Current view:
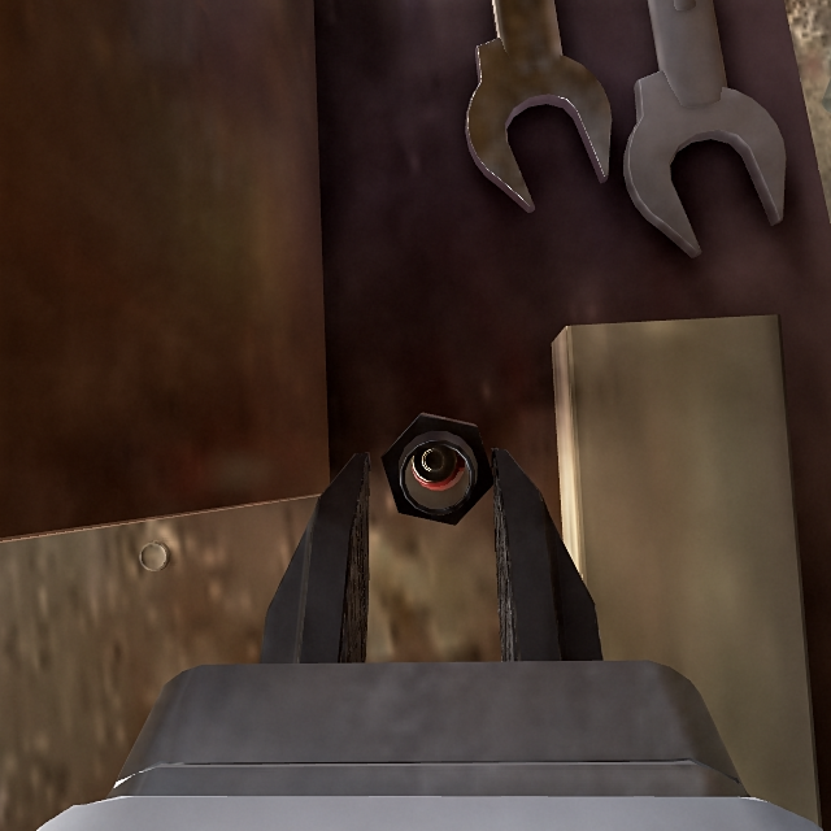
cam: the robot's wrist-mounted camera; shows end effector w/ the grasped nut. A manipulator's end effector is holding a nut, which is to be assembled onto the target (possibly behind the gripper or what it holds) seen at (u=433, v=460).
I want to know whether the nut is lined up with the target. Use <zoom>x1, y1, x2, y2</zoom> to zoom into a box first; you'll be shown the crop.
<zoom>370, 390, 520, 540</zoom>
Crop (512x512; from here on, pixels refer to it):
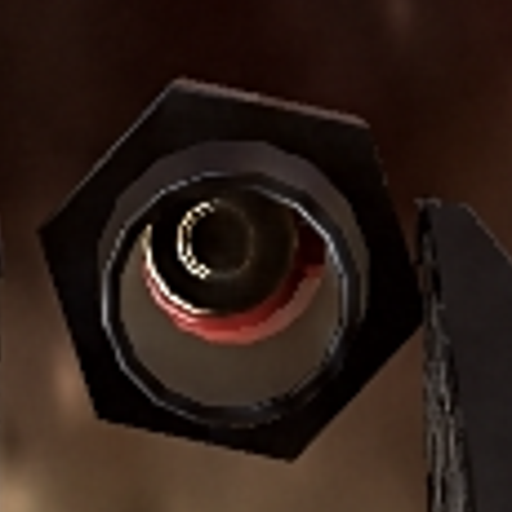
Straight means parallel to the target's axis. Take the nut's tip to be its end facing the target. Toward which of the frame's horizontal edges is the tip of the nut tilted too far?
Toward the top edge
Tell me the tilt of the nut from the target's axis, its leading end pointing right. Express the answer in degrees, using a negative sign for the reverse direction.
-1
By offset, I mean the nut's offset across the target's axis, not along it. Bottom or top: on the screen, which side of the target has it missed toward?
bottom
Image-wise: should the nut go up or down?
Up
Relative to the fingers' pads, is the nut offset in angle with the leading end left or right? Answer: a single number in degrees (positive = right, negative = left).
0
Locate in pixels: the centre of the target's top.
(217, 240)
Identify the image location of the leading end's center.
(233, 250)
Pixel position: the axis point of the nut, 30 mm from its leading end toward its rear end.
(230, 299)
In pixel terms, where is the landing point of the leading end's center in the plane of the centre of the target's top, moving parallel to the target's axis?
(234, 250)
